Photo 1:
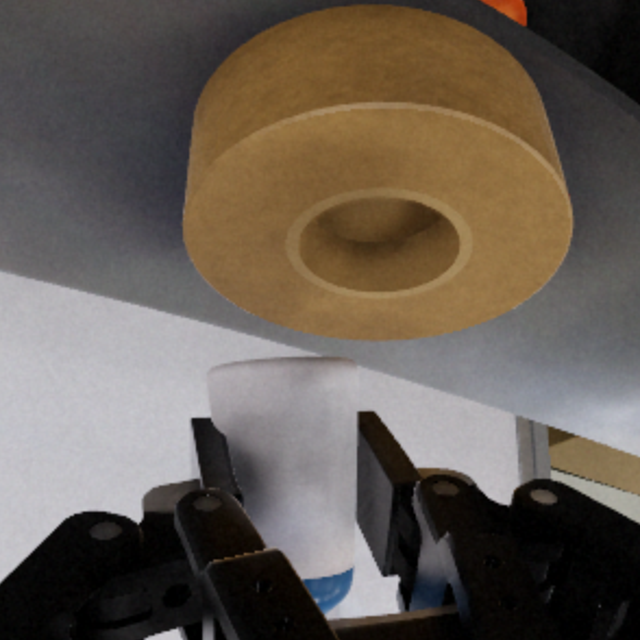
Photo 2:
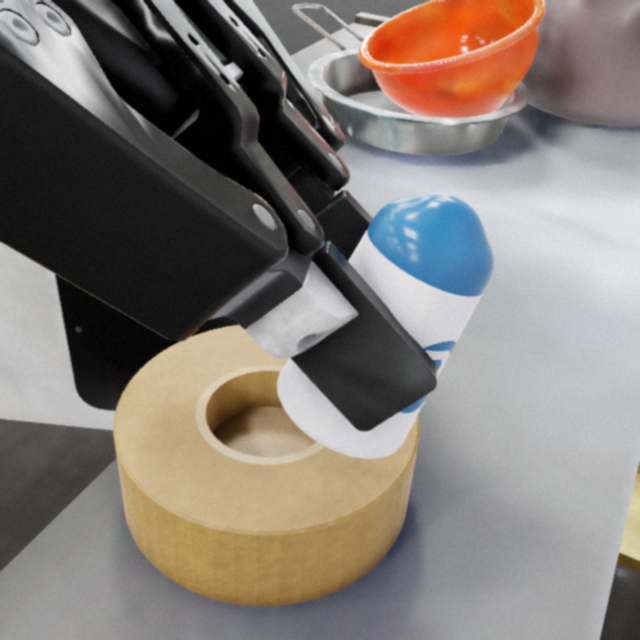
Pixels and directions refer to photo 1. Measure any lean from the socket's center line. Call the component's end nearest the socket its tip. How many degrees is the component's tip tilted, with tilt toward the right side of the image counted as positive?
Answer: -5°
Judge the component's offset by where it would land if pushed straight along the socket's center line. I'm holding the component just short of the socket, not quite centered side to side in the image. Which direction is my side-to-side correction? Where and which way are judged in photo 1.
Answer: Rightward.
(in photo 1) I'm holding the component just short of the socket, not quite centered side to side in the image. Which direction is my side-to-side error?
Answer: Leftward.
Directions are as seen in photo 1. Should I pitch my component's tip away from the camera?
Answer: Yes.
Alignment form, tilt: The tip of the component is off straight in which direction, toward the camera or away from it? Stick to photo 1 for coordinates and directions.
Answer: The tip is off straight by 22° toward the camera.
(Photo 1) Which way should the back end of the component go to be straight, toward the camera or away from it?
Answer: Toward the camera, by 22°.
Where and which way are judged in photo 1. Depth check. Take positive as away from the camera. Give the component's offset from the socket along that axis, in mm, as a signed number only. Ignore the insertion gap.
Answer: +16.6
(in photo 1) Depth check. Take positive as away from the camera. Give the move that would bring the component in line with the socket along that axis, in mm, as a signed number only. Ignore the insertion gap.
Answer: -16.6
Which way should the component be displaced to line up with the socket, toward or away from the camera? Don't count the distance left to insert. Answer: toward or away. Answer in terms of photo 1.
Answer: toward
